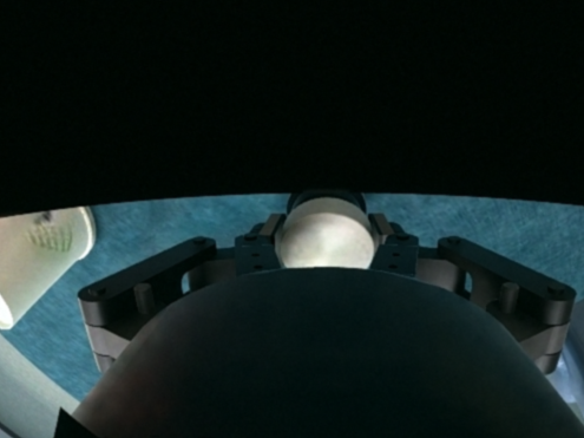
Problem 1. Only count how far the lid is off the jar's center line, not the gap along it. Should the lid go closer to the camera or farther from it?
Farther

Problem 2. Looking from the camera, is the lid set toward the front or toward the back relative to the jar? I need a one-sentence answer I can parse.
It is set toward the front.
